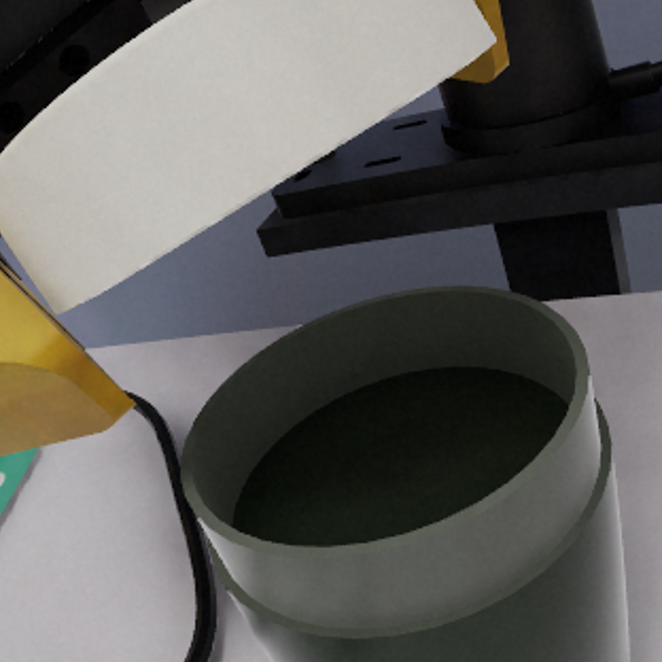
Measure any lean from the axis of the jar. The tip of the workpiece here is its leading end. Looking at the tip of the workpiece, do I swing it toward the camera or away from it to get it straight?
Away

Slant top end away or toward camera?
toward

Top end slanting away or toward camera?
away

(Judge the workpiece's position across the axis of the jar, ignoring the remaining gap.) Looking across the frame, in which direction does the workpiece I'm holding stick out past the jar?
To the left.

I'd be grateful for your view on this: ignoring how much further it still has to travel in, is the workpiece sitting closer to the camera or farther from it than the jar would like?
farther

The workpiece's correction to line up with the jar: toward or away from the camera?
Toward

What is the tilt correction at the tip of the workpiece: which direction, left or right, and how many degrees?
Left, 10.7°

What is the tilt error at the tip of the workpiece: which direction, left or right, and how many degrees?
Right, 10.7°

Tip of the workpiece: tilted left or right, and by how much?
Right by 10.7°
